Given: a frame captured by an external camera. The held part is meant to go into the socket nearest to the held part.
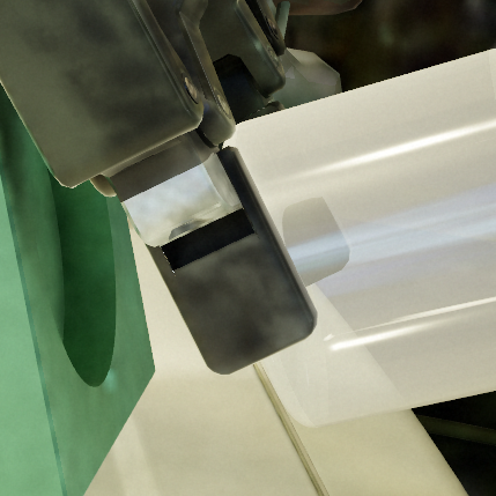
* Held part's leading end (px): (263, 278)
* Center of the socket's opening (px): (73, 219)
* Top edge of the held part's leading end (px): (226, 132)
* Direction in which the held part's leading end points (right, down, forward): [-0.94, 0.25, 0.22]
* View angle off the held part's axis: 80°
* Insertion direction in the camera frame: [-0.97, 0.14, 0.20]
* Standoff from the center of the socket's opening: 36.4 mm
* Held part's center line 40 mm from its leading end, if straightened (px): (466, 250)
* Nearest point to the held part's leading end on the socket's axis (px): (251, 193)
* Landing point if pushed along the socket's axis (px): (85, 303)
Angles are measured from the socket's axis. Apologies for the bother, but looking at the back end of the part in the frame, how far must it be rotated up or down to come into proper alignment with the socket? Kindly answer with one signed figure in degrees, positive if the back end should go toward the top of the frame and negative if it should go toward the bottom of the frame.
-6°
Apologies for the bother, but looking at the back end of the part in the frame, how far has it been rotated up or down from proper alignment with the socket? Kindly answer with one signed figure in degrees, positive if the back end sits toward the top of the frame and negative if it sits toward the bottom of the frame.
+6°
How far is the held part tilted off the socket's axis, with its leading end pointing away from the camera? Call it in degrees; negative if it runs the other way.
1
